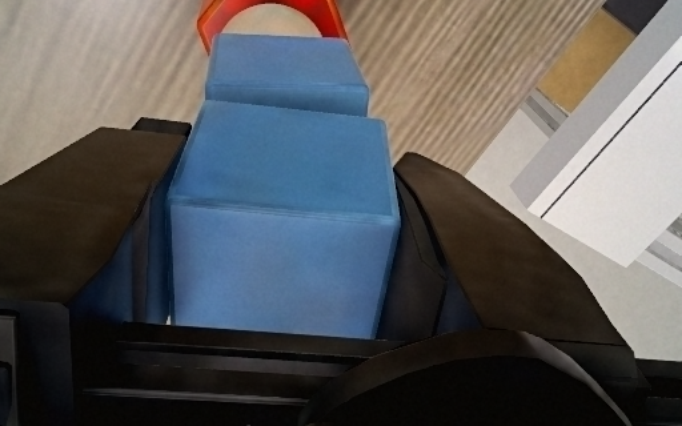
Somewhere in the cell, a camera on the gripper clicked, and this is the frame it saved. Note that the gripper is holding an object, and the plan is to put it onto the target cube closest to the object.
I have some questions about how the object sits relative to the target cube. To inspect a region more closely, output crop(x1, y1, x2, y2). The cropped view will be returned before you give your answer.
crop(120, 20, 460, 360)
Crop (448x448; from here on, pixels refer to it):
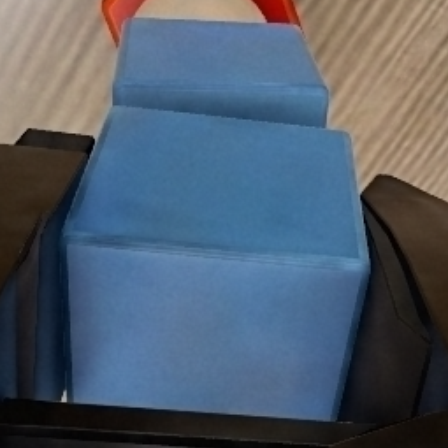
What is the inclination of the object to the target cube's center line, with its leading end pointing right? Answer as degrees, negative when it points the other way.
6.7
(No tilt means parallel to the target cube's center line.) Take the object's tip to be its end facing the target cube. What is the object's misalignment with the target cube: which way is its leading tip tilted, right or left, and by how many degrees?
Right, 6.7 degrees
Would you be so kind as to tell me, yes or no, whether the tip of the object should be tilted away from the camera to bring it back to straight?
Yes
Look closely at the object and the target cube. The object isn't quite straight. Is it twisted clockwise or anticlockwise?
clockwise
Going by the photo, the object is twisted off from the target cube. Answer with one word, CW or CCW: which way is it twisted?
CW
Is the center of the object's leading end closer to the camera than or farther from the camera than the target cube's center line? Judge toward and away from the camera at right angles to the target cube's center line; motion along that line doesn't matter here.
Farther
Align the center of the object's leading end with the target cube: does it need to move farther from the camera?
No
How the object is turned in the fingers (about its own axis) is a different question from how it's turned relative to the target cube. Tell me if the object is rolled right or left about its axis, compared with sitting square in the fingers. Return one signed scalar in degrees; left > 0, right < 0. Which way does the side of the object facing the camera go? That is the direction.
1.2
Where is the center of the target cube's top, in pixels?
[219, 186]
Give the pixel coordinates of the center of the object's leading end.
[221, 219]
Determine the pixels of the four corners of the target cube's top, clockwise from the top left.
[109, 79], [333, 86], [312, 276], [115, 276]
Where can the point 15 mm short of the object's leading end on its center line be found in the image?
[214, 287]
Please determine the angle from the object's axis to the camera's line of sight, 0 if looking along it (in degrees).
32.8
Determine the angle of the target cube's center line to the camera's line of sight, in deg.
26.8
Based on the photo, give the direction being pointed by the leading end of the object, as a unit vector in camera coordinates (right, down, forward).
[-0.01, -0.57, 0.82]
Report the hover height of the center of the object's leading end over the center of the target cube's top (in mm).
6.1
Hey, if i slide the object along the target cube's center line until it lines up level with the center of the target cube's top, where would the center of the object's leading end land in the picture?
[219, 197]
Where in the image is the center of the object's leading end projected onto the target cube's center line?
[221, 207]
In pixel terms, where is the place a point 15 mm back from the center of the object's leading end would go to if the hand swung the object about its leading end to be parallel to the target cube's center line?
[228, 280]
